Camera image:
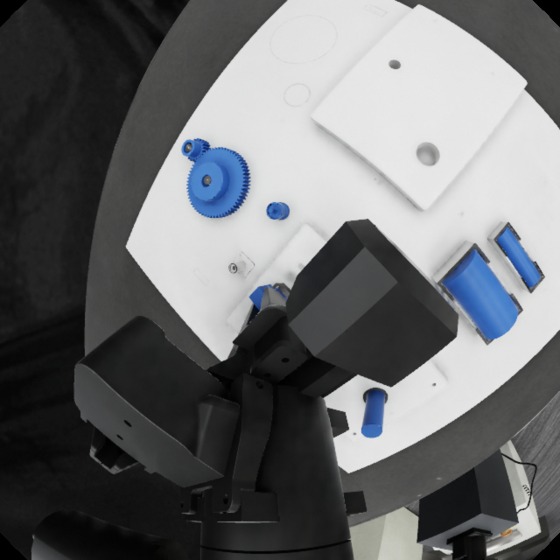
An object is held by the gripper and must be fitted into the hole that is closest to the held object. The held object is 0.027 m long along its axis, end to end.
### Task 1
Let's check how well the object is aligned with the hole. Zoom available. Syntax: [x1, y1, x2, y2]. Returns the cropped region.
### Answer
[220, 240, 320, 340]
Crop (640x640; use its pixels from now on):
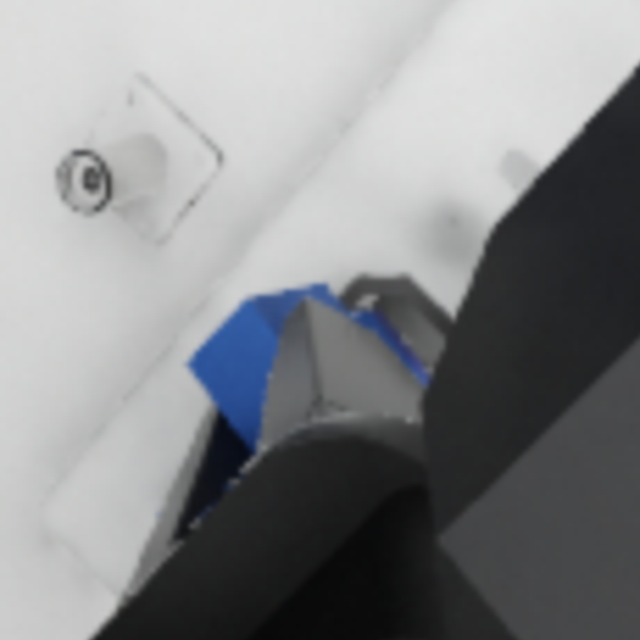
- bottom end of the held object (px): x=390, y=368
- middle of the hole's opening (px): x=411, y=354
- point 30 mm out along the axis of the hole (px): x=313, y=429
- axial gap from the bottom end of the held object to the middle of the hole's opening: 3 mm
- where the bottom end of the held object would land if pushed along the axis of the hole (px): x=400, y=360
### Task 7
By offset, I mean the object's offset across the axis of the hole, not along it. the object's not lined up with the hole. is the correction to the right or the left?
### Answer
to the right
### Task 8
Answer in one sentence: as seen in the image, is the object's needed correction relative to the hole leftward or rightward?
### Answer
Its needed correction is rightward.
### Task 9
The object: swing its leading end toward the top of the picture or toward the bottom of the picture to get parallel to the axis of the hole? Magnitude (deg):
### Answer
7° up
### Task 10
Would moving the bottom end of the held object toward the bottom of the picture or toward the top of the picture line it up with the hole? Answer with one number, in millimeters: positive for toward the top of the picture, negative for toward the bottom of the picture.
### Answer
+1
